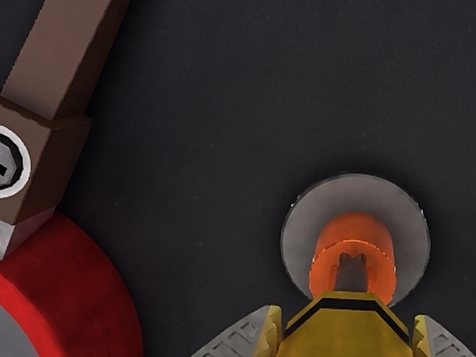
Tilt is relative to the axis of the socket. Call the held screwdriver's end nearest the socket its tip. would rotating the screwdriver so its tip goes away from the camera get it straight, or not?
no

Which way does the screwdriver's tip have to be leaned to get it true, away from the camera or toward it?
Toward

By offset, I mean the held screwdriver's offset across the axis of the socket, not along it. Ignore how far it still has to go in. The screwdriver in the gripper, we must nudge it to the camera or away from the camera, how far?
Away from the camera, 7.0 mm.

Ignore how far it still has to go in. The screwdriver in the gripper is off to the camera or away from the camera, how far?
To the camera, 7.0 mm.

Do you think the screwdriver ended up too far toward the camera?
Yes
